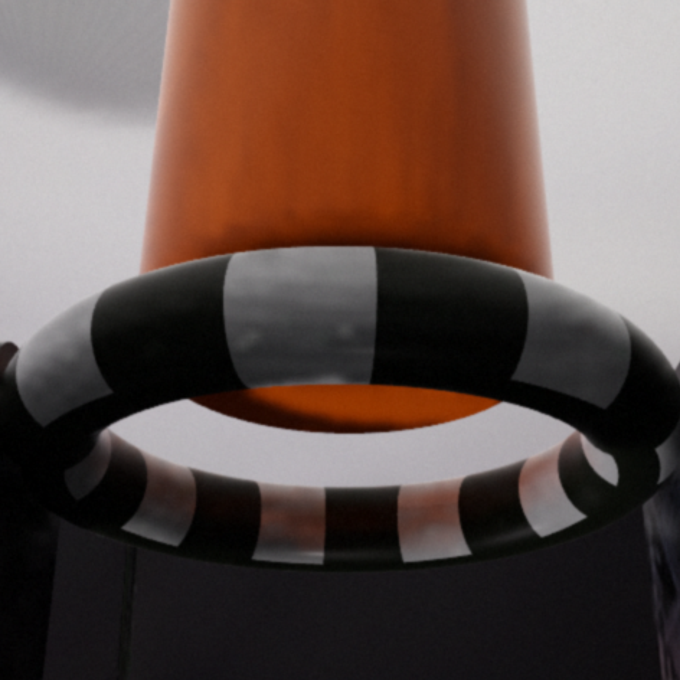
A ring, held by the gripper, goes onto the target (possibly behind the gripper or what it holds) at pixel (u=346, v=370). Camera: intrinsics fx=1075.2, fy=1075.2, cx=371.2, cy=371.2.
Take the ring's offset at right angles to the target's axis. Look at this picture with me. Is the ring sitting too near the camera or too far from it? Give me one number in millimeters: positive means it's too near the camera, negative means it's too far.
+2 mm
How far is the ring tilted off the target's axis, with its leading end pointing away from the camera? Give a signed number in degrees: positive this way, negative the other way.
0
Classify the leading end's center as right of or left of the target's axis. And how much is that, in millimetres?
0 mm
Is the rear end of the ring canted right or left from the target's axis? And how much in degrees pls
0 degrees
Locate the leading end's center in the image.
(343, 398)
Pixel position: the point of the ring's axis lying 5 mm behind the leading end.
(342, 449)
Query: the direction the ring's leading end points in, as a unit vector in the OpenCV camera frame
[-0.01, -0.91, 0.42]
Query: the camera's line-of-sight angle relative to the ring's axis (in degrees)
67 degrees
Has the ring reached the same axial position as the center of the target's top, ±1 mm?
no
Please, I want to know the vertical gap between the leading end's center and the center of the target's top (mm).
4 mm
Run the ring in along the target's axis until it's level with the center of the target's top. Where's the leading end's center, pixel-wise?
(343, 361)
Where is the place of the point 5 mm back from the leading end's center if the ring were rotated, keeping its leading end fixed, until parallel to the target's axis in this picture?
(342, 449)
